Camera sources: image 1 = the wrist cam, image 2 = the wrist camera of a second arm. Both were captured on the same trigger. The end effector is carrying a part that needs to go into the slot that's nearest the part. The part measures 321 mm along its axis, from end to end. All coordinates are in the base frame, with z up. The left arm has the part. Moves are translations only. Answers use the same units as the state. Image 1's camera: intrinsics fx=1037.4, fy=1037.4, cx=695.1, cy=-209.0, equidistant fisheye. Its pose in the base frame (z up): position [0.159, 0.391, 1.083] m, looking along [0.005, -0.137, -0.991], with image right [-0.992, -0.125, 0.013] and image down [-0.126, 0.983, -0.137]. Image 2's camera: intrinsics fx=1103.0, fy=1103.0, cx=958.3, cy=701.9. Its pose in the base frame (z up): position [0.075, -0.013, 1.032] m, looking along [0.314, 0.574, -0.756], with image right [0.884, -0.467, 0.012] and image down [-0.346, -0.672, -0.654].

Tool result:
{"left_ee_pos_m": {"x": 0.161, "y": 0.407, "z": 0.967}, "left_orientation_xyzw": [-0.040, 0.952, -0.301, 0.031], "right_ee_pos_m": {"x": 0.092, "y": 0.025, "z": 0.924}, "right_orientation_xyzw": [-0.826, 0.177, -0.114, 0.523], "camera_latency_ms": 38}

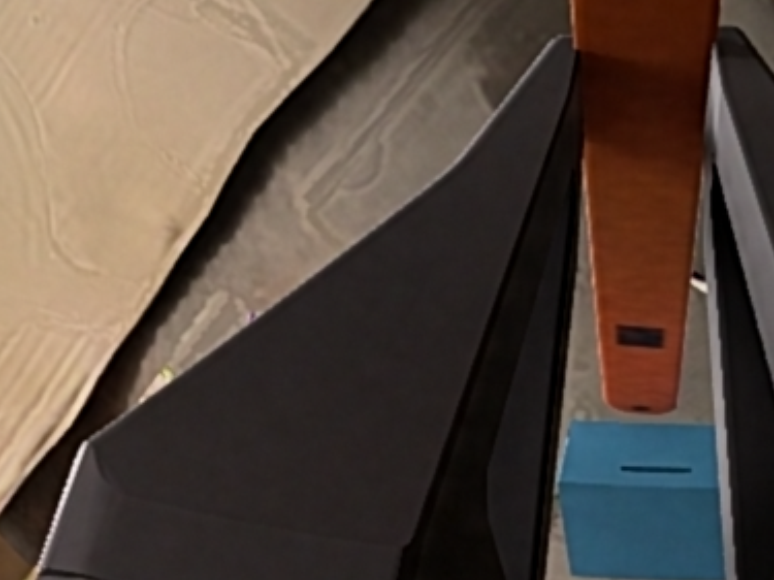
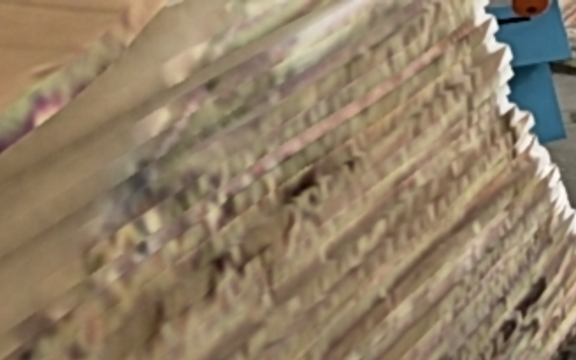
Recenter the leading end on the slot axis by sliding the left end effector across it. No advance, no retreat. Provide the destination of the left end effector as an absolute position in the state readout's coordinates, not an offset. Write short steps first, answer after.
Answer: Now at {"x": 0.161, "y": 0.407, "z": 0.967}
Move by {"x": -0.002, "y": 0.000, "z": 0.000}
x: 0.161 - 0.002 = 0.159
y: 0.407 + 0.000 = 0.407
z: 0.967 + 0.000 = 0.967
So: {"x": 0.159, "y": 0.407, "z": 0.967}
